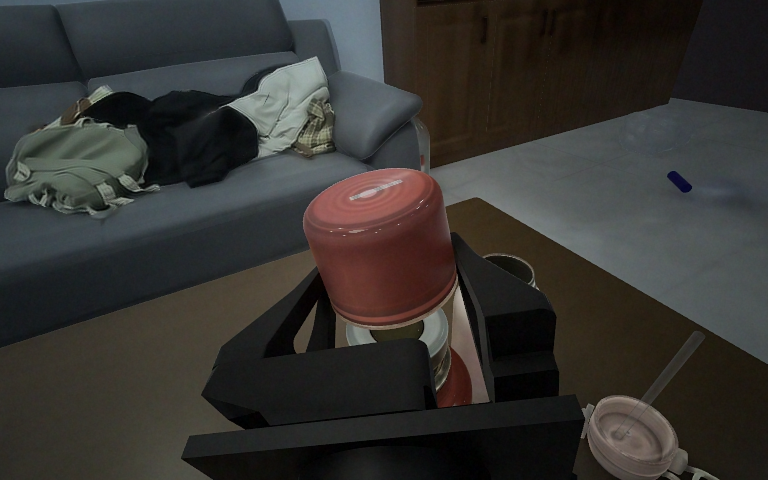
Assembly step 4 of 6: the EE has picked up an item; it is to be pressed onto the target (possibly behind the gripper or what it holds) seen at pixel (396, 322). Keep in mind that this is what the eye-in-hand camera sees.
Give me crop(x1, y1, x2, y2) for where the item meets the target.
crop(240, 90, 550, 400)
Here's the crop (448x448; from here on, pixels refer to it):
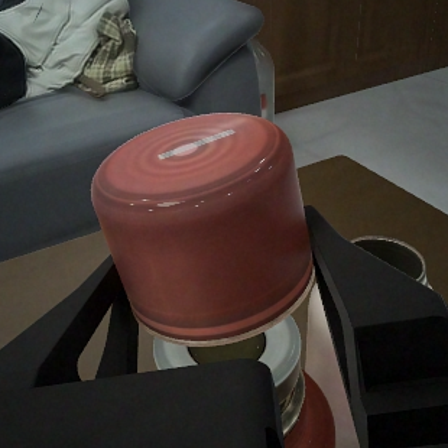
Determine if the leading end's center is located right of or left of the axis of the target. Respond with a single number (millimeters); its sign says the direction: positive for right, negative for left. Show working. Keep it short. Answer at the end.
Leading end at [220, 277], target at [226, 335]
Gap along the axis ≈ 17.8 mm
Pushed straight on, it lands at [223, 315]
Its miss has a component of 2.0 px left
Scale that way ≈ 2.83 px/mm
Offset = 2.0 / 2.83 = 0.7 mm
So: -0.7
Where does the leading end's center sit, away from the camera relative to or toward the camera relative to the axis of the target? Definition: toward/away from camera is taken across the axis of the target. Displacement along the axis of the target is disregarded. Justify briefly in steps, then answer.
Leading end at [220, 277], target at [226, 335]
Gap along the axis ≈ 17.8 mm
Pushed straight on, it lands at [223, 315]
Its miss has a component of 20.1 px away from the camera
Scale that way ≈ 2.03 px/mm
Offset = 20.1 / 2.03 = 9.9 mm
So: away
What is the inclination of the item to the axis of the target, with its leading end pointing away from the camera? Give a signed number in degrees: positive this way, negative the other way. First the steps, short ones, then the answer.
If it were straight, the item would be seen about 51° from end-on
It's seen about 52° from end-on
Its rear end leans 52 - 51 = 1° away from the camera, so its leading end points toward the camera
So: -1
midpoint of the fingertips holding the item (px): [216, 239]
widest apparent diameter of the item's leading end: 187 px
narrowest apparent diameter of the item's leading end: 117 px
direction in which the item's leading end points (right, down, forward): [0.22, 0.83, 0.52]
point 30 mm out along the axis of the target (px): [222, 267]
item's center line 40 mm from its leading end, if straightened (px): [214, 174]
